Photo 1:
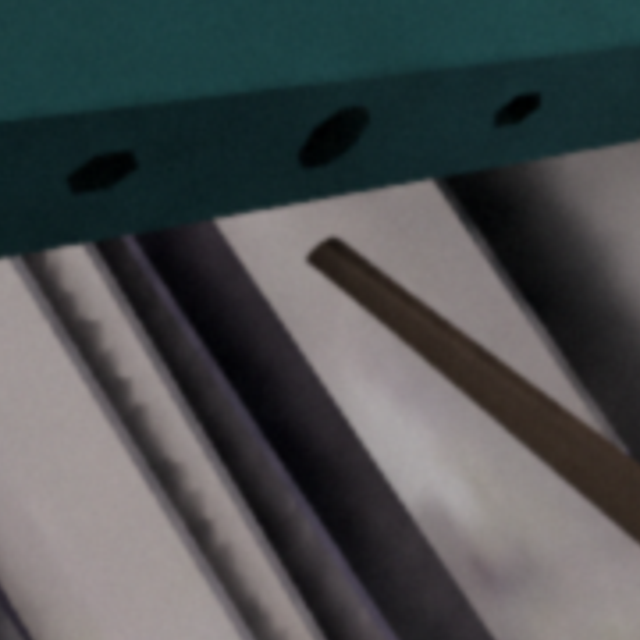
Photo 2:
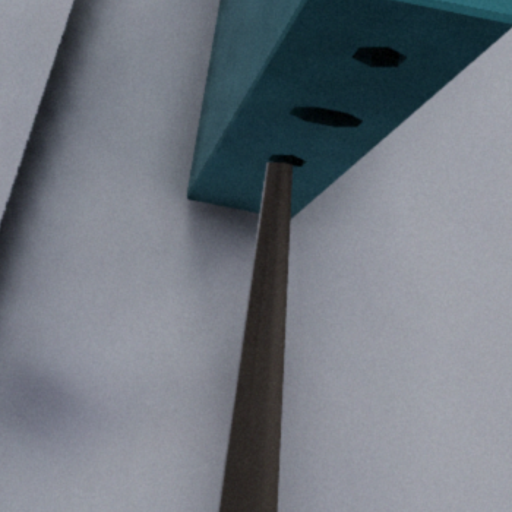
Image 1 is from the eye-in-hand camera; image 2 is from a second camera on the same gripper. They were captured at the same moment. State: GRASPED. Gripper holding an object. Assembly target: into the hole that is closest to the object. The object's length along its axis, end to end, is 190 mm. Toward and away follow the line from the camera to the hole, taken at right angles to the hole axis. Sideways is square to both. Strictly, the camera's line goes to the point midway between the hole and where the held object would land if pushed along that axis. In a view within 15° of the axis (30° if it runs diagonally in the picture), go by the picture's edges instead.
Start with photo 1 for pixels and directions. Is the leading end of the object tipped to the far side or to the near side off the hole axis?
near side
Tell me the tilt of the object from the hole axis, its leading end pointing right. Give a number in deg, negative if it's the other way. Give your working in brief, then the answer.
Leading end at [322, 249]
20 mm back along its center line: [541, 424]
If it were straight, that would be at [488, 460]
The difference has a component of 63.6 px right
At about 15.29 px/mm, that's 63.6 / 15.29 = 4.2 mm
Its back end leans asin(4.2 / 20) = 12° that way, so its leading end points left
Answer: -12
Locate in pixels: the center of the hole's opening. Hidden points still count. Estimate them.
[334, 137]
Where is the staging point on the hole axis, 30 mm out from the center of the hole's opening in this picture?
[582, 449]
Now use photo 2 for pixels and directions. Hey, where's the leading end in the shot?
[279, 163]
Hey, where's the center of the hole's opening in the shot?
[325, 117]
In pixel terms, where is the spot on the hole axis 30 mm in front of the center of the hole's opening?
[283, 433]
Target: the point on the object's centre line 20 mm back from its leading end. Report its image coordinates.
[259, 382]
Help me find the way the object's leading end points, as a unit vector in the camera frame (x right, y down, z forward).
[0.10, -0.99, 0.08]
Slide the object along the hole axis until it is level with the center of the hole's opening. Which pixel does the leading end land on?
[289, 98]
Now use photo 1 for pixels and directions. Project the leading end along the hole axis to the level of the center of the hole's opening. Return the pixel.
[269, 182]
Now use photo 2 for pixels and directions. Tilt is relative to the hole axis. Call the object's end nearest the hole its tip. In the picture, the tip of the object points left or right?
left
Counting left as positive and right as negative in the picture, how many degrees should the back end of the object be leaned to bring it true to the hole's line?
3°
